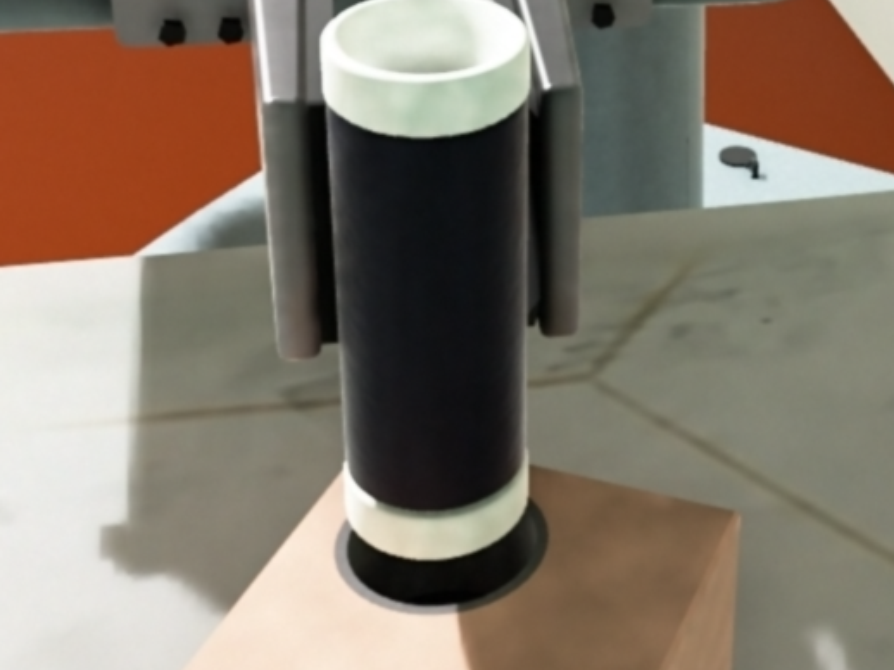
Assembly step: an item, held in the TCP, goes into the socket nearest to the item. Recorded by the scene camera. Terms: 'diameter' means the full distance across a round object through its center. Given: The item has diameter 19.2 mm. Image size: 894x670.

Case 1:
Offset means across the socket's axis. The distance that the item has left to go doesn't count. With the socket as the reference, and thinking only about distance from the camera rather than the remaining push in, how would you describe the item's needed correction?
Further from the camera
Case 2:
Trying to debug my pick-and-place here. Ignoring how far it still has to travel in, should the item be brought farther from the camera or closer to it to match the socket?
Farther
